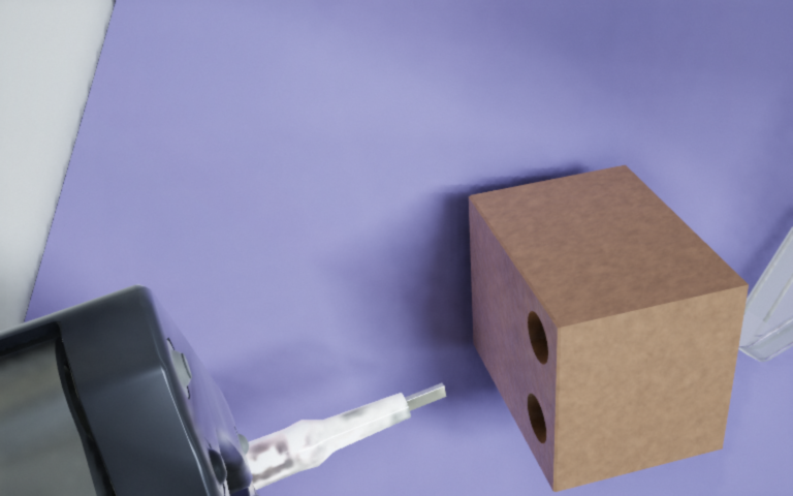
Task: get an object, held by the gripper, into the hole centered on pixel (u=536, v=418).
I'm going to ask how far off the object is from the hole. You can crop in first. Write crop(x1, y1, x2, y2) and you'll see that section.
crop(240, 86, 650, 496)
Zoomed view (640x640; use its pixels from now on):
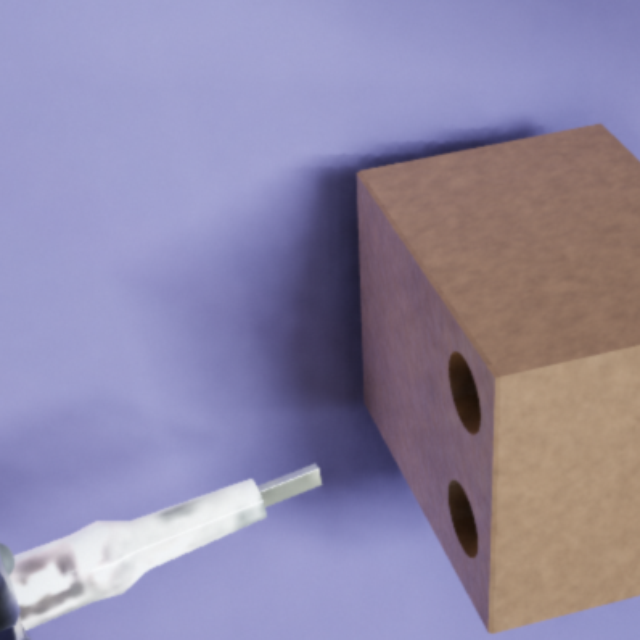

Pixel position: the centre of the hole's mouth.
(462, 518)

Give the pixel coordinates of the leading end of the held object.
(319, 473)

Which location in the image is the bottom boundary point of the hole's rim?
(473, 558)

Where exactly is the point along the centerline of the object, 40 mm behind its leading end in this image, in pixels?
(22, 592)

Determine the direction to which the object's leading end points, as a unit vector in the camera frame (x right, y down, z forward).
[0.92, -0.33, 0.19]

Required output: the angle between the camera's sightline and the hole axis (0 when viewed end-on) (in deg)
74 degrees

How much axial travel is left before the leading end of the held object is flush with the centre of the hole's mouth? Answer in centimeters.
1.7 cm

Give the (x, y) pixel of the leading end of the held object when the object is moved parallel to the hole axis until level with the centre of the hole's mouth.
(443, 444)

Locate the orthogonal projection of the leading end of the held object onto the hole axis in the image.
(337, 549)

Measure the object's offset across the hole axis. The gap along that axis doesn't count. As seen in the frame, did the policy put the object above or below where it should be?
Above

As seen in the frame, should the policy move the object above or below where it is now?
Below

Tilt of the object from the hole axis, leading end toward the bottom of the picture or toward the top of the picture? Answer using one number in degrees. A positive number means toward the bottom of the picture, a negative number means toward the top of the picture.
-8
